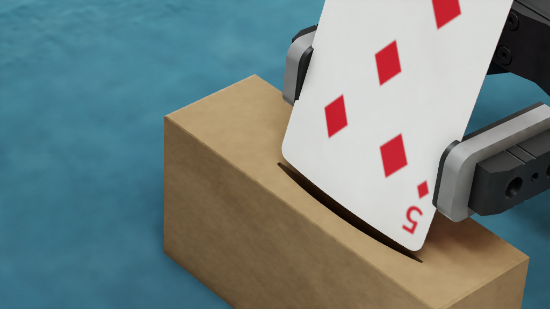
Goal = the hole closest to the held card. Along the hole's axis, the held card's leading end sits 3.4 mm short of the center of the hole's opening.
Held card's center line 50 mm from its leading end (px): (398, 40)
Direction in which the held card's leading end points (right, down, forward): [-0.27, 0.86, 0.43]
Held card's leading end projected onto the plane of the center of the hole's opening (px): (342, 213)
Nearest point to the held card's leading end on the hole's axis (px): (344, 203)
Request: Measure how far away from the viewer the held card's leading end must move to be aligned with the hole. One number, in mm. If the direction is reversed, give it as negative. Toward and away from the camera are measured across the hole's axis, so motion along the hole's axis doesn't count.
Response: -0.1
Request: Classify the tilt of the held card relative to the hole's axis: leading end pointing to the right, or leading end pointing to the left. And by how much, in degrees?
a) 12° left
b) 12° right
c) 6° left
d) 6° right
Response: a
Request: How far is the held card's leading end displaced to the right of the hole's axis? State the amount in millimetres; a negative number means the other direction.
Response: -0.2
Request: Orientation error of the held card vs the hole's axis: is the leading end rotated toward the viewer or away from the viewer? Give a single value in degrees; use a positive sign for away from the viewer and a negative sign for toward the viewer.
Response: -11
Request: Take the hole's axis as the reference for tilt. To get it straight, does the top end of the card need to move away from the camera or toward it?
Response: Toward
